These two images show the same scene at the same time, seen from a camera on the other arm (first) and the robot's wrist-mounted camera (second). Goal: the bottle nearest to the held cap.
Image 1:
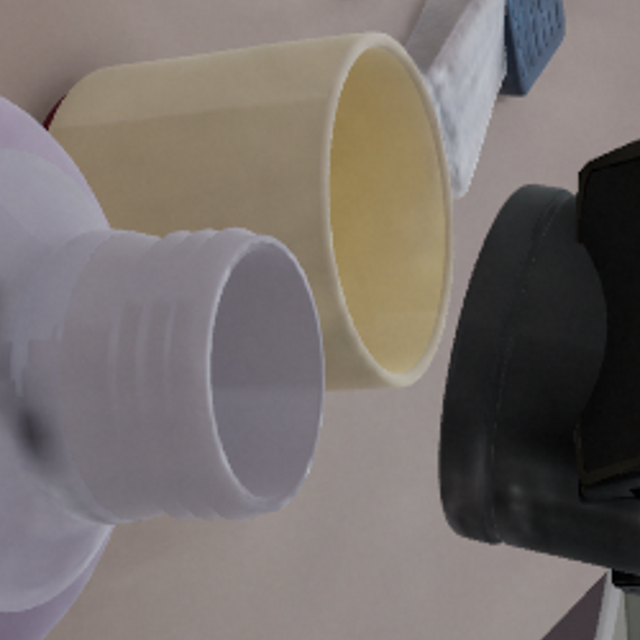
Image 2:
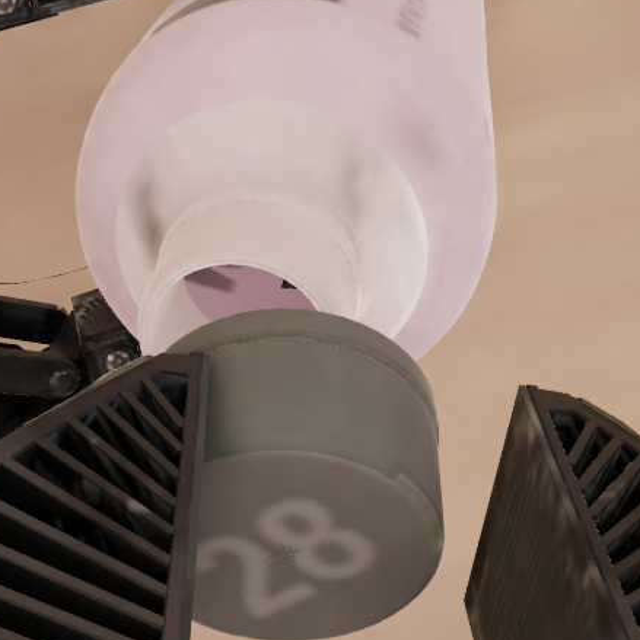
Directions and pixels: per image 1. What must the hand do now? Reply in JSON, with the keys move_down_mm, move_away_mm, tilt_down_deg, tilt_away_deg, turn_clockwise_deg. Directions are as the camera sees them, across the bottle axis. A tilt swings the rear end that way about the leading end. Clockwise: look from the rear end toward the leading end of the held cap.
{"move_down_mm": 0.9, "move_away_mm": -8.3, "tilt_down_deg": -13, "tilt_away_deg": -4, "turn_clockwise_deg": 0}
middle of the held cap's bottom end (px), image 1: (494, 359)
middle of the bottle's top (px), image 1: (269, 373)
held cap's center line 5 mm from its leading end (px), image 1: (552, 371)
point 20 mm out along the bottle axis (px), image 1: (494, 370)
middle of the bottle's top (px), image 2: (238, 346)
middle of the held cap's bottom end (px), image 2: (285, 417)
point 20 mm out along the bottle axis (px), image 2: (206, 447)
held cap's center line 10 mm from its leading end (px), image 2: (284, 493)
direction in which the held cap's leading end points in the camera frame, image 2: [0.03, -0.61, 0.79]
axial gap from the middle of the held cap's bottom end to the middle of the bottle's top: 17.4 mm
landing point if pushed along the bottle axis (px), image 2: (305, 331)
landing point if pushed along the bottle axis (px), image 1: (309, 361)

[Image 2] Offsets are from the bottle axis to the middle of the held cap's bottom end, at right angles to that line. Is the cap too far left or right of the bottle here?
right

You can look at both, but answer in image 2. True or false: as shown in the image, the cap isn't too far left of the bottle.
True

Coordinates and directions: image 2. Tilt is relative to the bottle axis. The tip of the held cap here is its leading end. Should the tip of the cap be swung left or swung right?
It should be swung right.
